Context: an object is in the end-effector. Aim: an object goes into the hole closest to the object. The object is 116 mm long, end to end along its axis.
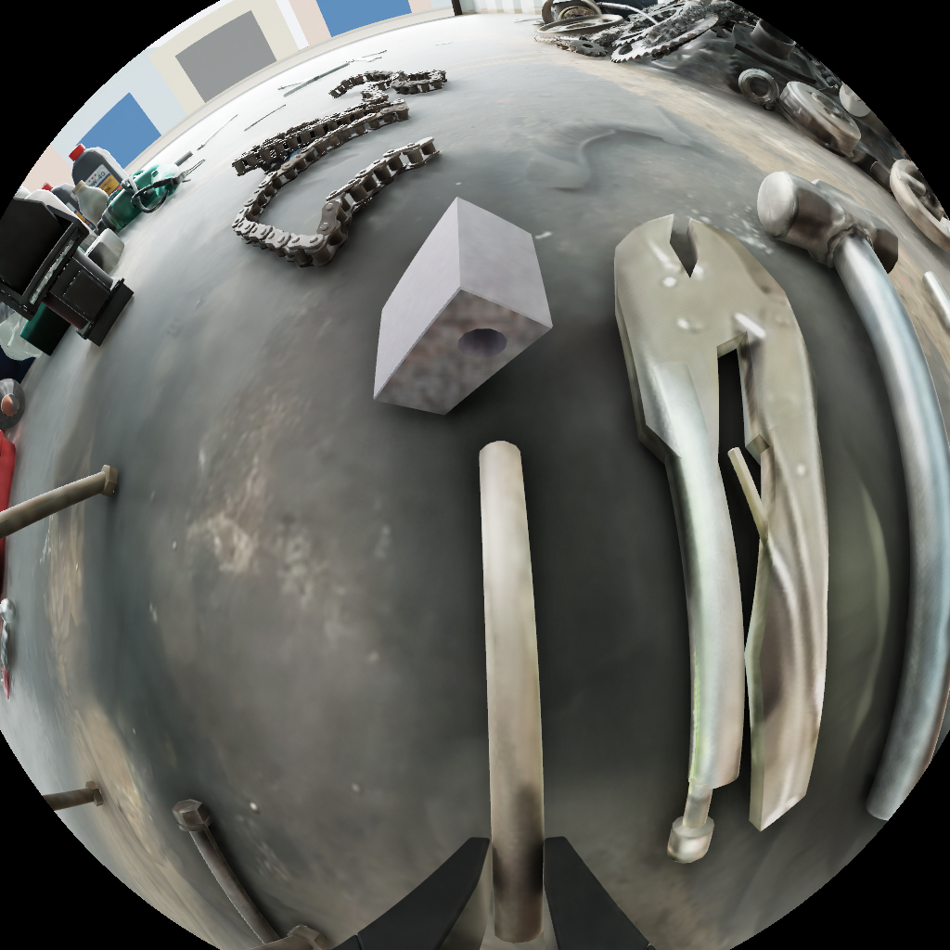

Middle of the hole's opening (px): [482, 343]
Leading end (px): [499, 449]
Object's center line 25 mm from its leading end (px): [505, 547]
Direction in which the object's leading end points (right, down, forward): [-0.03, -0.86, 0.51]
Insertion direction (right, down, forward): [-0.05, -0.95, 0.29]
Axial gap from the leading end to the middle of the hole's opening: 0.0195 m
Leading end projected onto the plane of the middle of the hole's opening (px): [493, 381]

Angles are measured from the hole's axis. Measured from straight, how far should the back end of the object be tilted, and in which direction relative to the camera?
13.3°, away from the camera

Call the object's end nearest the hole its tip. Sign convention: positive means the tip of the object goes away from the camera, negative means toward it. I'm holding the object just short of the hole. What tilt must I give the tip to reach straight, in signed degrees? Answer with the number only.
-13.3

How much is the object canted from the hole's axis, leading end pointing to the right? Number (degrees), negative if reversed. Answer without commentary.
0.3

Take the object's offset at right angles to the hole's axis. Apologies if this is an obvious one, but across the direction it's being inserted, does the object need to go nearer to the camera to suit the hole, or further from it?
nearer
